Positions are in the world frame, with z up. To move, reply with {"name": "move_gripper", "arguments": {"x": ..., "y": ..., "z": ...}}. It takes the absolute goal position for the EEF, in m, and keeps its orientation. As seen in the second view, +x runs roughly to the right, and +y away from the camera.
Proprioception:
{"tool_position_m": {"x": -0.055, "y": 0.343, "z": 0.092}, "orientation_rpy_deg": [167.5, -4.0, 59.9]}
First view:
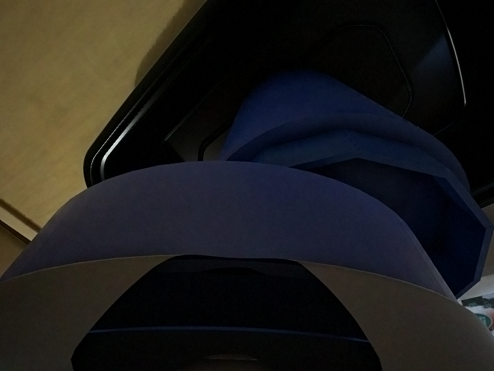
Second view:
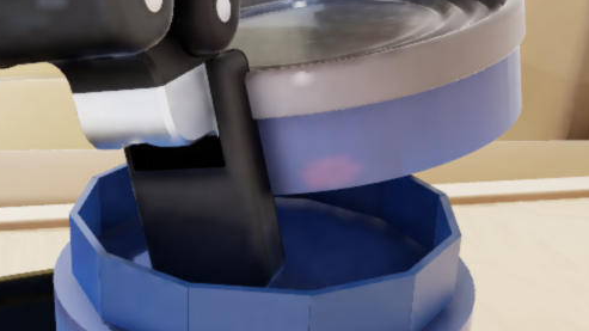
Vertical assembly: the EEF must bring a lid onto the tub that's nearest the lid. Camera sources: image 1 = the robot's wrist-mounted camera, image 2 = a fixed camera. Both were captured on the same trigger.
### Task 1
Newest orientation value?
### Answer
[167.5, -4.0, 59.9]

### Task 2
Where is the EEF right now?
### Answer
{"x": -0.055, "y": 0.343, "z": 0.092}

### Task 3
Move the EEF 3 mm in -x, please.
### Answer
{"name": "move_gripper", "arguments": {"x": -0.058, "y": 0.343, "z": 0.092}}

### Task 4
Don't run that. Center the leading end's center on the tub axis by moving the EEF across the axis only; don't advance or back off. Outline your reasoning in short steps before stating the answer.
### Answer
Now at {"x": -0.055, "y": 0.343, "z": 0.092}
Move by {"x": -0.011, "y": -0.020, "z": 0.000}
x: -0.055 - 0.011 = -0.066
y: 0.343 - 0.020 = 0.323
z: 0.092 + 0.000 = 0.092
So: {"name": "move_gripper", "arguments": {"x": -0.066, "y": 0.323, "z": 0.092}}
